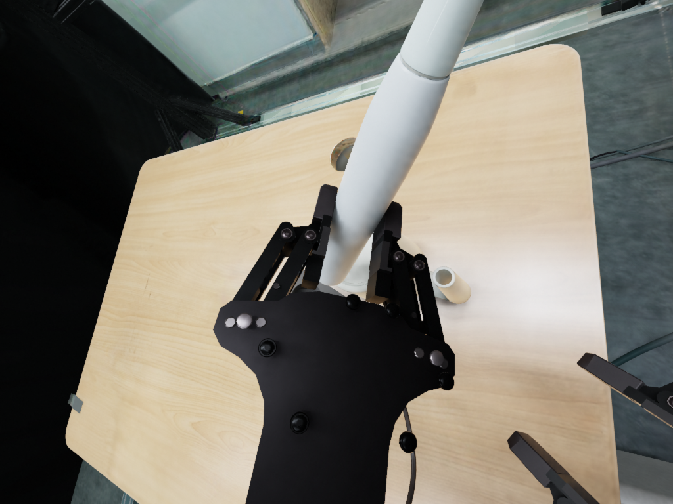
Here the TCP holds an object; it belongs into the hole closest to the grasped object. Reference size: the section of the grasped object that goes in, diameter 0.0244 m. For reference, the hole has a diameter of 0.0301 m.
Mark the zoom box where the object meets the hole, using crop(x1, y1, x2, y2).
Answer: crop(240, 190, 430, 380)
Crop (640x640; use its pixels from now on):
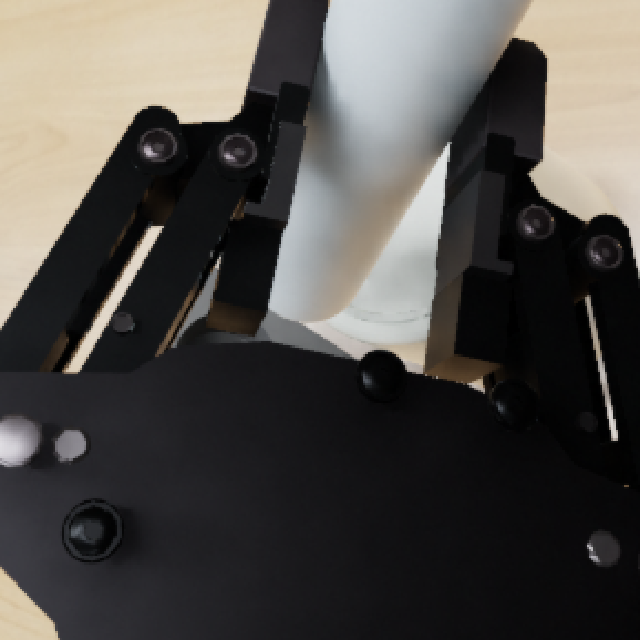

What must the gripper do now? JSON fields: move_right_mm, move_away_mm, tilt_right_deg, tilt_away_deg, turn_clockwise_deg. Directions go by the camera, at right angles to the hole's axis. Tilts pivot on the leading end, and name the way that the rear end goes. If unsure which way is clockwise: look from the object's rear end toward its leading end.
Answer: {"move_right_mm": -9.8, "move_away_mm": 3.4, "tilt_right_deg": 0, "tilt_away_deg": 0, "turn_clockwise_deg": 0}

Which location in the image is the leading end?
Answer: (303, 272)

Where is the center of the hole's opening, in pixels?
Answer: (226, 360)

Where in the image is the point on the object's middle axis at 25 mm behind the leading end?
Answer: (327, 220)

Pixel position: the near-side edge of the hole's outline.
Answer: (206, 407)

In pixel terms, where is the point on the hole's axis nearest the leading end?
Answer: (266, 242)

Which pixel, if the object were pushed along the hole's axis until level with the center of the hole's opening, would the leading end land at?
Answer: (253, 382)

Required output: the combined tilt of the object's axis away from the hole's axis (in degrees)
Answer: 0
